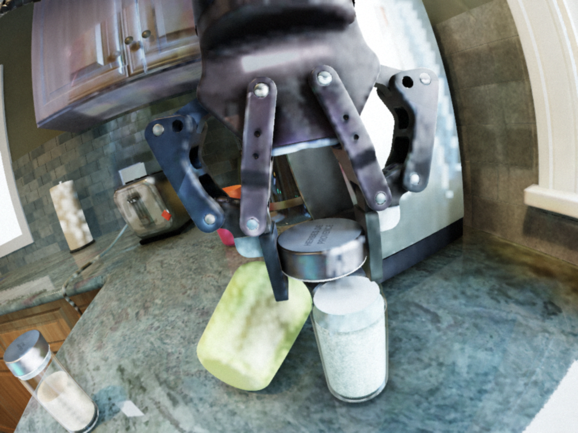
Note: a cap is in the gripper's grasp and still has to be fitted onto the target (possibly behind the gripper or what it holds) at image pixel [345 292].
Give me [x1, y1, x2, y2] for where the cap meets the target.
[250, 200, 430, 380]
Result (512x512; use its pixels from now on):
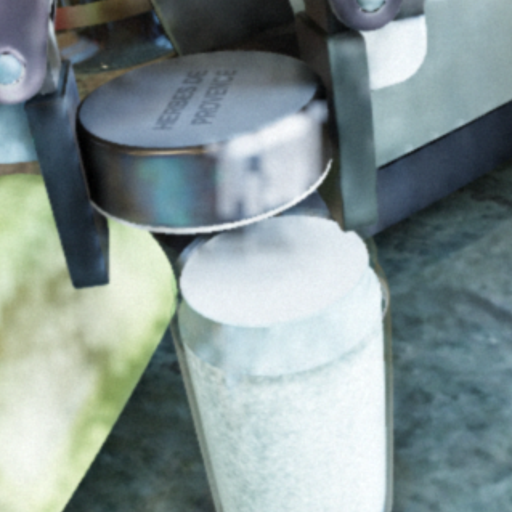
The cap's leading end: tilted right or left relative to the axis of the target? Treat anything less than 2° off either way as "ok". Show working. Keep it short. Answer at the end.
Leading end at (208, 166)
10 mm back along its center line: (201, 116)
If it were straight, that would be at (197, 116)
The difference has a component of 3.2 px right
At about 5.71 px/mm, that's 3.2 / 5.71 = 0.6 mm
Its top leans asin(0.6 / 10) = 3° that way, so its leading end points left
So: Left
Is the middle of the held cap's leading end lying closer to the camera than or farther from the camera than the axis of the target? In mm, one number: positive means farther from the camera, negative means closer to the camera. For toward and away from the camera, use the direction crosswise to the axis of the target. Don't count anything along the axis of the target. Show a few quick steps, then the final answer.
Leading end at (208, 166), target at (272, 261)
Gap along the axis ≈ 22.4 mm
Pushed straight on, it lands at (228, 266)
Its miss has a component of 3.7 px farther from the camera
Scale that way ≈ 2.95 px/mm
Offset = 3.7 / 2.95 = 1.3 mm
So: 1.3
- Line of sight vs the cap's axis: 63°
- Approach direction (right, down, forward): [0.23, 0.93, 0.28]
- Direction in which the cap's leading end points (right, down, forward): [0.18, 0.94, 0.29]
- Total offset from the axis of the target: 8.7 mm
